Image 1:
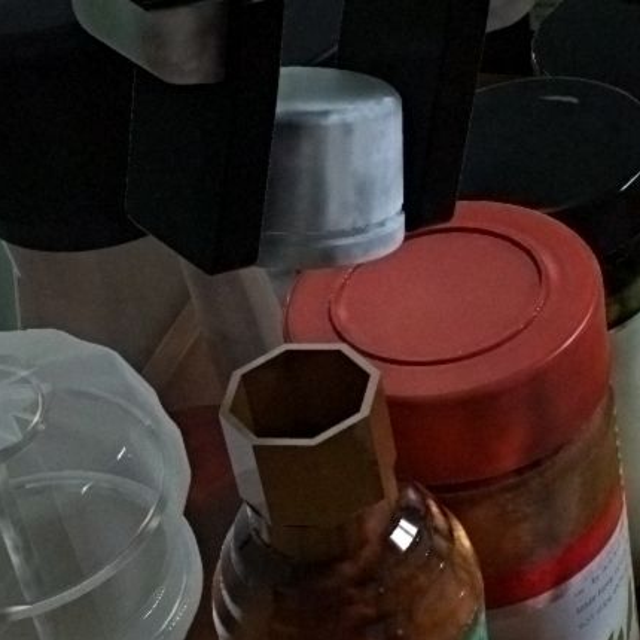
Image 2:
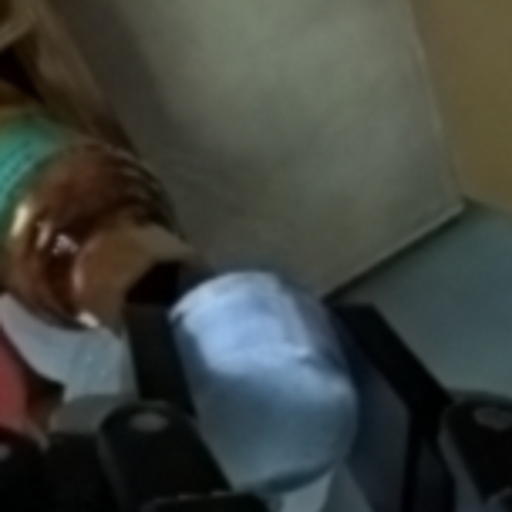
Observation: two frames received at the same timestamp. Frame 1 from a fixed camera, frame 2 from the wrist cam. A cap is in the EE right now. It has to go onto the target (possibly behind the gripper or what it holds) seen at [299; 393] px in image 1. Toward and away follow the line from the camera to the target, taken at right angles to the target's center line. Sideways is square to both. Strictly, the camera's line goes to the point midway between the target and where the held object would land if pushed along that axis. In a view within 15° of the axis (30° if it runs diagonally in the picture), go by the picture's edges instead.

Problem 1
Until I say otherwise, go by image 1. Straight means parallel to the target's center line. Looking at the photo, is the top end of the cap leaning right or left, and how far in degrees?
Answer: Right, 13°
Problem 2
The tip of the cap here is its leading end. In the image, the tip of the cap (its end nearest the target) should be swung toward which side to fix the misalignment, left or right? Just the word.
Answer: right
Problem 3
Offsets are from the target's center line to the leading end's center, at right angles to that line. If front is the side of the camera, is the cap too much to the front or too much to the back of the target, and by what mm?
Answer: Too much to the front, 3.6 mm.
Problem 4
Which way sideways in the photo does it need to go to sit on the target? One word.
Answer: left
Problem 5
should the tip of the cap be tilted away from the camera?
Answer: yes
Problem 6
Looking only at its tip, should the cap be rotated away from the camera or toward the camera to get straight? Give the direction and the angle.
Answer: Away from the camera, 17°
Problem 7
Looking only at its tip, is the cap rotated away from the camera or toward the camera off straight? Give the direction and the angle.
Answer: Toward the camera, 17°
